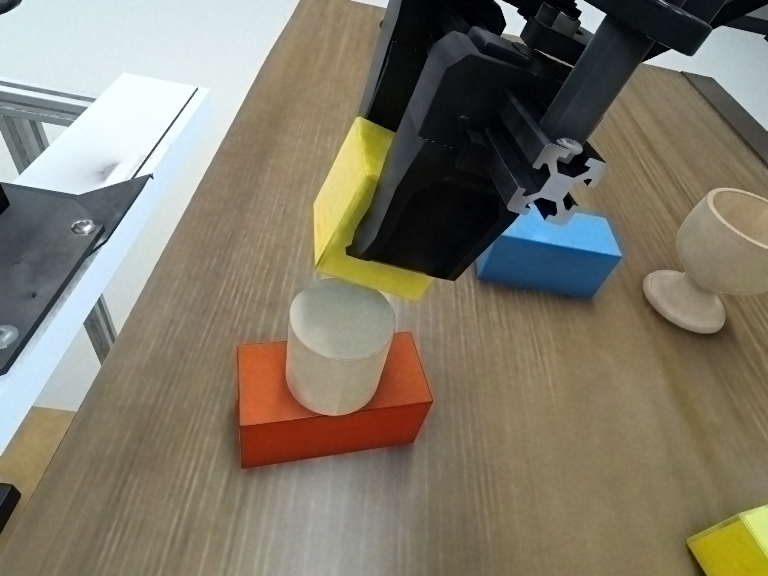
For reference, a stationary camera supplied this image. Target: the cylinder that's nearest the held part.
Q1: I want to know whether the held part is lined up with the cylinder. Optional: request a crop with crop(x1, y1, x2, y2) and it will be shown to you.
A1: crop(240, 160, 510, 430)
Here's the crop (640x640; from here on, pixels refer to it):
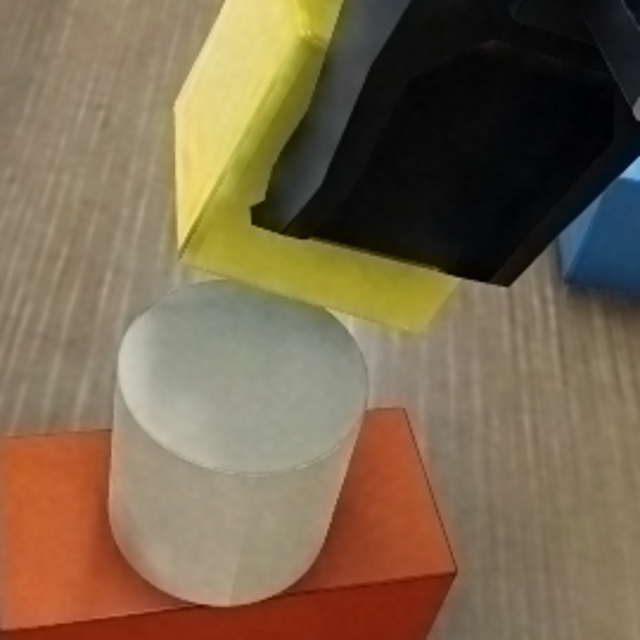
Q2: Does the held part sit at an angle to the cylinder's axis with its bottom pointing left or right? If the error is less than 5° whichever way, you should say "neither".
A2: left
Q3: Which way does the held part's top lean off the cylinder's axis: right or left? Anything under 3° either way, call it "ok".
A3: right
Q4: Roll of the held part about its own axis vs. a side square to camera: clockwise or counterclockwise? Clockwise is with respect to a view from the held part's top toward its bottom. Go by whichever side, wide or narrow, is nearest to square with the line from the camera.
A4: counterclockwise
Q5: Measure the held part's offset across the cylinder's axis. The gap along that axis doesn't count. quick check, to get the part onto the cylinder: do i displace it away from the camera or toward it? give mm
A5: toward the camera, 11.5 mm
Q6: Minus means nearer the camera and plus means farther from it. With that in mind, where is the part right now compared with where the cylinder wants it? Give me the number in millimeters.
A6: +11.5 mm
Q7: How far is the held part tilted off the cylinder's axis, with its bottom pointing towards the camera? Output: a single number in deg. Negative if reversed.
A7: 8
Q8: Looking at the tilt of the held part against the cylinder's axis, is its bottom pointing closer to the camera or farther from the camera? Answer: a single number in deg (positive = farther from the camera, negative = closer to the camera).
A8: -8
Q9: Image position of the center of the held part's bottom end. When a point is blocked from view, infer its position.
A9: [291, 217]
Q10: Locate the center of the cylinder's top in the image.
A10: [245, 368]
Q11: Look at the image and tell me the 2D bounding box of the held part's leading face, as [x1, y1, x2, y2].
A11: [171, 104, 420, 340]
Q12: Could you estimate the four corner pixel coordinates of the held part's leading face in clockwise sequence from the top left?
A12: [171, 104], [382, 179], [420, 340], [174, 266]
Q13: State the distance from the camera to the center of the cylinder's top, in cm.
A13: 13.6 cm
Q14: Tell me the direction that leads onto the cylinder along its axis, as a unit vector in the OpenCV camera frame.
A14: [-0.18, 0.67, 0.72]
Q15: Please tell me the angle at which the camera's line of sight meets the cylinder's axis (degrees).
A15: 40
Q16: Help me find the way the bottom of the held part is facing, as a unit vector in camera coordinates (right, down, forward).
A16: [-0.46, 0.68, 0.57]
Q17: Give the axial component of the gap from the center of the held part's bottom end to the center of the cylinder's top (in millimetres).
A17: 14.3
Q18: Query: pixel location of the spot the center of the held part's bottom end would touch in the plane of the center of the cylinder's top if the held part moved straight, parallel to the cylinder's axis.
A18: [274, 301]
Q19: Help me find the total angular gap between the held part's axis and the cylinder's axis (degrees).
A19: 18
